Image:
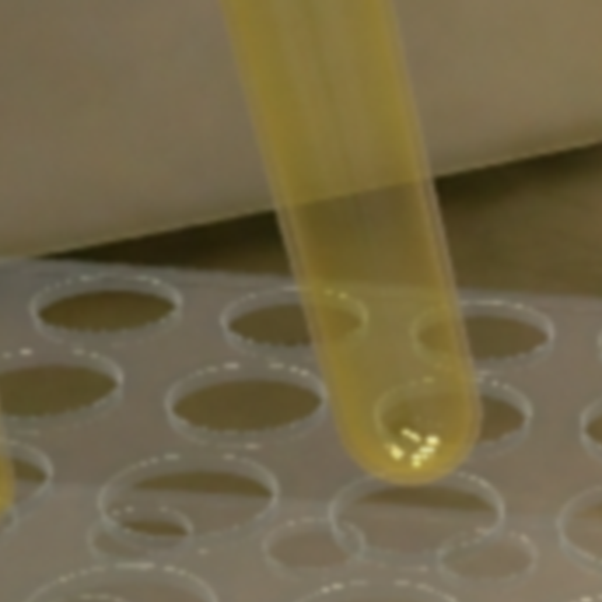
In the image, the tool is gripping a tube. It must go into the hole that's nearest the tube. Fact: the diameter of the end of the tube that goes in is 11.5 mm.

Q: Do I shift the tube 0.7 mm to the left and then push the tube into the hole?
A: No. Tilt the tube's tail end 10° to the right and 4° nearer to the camera, pivoting on its leading end. Then make that move, and slide it straight in.
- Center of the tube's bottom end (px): (424, 476)
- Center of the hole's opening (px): (417, 509)
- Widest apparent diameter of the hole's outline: 169 px
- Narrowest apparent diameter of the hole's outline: 81 px
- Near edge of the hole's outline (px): (418, 551)
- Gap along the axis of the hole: 3.0 mm
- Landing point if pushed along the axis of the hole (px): (425, 508)
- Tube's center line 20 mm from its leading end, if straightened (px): (414, 242)
